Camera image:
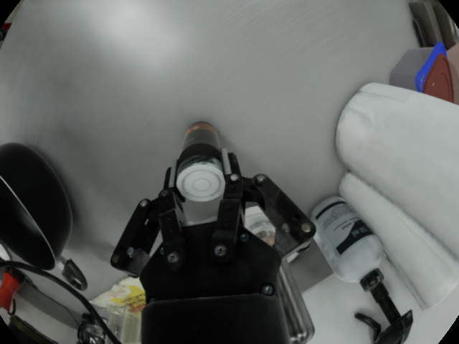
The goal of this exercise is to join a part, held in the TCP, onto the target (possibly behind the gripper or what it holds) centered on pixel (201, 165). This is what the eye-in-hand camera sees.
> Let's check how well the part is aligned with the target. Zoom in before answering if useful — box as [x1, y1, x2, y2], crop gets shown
[150, 120, 250, 220]
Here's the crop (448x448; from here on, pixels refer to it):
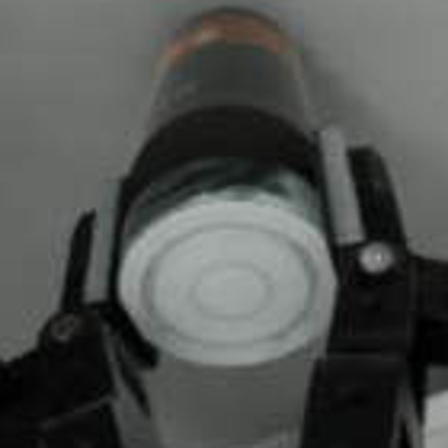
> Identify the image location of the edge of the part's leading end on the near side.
[230, 157]
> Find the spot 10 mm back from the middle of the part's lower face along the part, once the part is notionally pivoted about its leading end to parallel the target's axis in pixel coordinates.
[229, 271]
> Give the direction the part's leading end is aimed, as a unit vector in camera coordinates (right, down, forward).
[-0.15, -0.66, 0.74]
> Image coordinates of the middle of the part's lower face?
[229, 244]
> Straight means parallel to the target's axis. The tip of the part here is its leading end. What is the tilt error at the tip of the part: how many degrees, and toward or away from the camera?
13° toward the camera
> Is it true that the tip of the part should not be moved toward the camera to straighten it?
Yes
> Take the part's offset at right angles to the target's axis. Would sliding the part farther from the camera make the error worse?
Yes
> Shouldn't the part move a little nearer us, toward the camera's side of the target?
Yes
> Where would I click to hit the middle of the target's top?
[228, 202]
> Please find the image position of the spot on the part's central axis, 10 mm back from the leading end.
[231, 281]
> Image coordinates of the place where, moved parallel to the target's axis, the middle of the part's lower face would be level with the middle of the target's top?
[229, 224]
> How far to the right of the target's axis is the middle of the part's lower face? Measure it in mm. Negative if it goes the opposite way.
0
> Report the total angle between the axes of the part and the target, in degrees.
13
